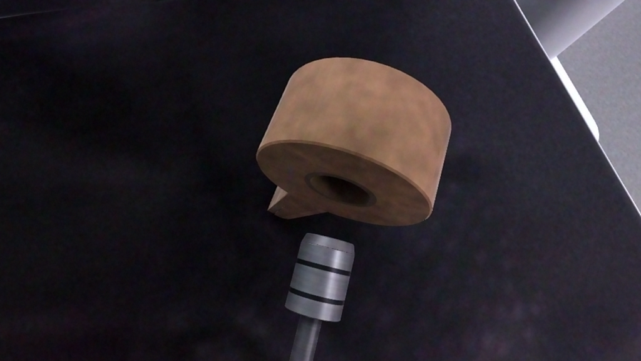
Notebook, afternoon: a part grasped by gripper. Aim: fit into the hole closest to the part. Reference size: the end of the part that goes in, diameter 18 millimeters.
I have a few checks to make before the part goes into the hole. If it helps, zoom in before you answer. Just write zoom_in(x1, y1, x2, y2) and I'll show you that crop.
zoom_in(200, 120, 440, 360)
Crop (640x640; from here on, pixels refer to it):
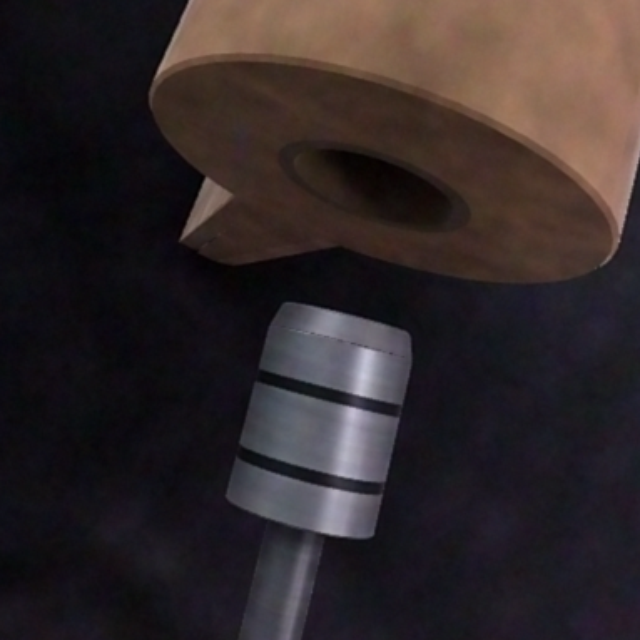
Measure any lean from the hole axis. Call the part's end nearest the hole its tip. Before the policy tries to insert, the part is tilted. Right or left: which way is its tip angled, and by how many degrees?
Left, 5 degrees
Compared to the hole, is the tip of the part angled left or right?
Left.
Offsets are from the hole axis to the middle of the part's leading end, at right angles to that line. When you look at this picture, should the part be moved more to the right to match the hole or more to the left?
left
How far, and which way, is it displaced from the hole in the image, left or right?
2.1 mm right
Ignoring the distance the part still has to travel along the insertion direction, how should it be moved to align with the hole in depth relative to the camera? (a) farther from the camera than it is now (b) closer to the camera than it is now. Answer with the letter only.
b
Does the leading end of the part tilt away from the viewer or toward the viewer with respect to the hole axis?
Toward
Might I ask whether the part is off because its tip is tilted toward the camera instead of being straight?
Yes
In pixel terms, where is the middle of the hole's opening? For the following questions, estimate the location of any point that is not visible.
(372, 189)
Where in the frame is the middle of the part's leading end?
(346, 317)
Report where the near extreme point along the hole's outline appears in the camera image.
(381, 159)
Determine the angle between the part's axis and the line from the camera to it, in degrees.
87 degrees
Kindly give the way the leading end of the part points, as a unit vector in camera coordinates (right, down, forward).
[0.24, -0.95, 0.20]
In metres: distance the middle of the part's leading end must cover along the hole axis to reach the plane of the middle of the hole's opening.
0.0153 m
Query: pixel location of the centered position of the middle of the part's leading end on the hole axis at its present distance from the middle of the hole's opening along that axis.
(333, 303)
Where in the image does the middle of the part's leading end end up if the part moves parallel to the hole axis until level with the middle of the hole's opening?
(383, 207)
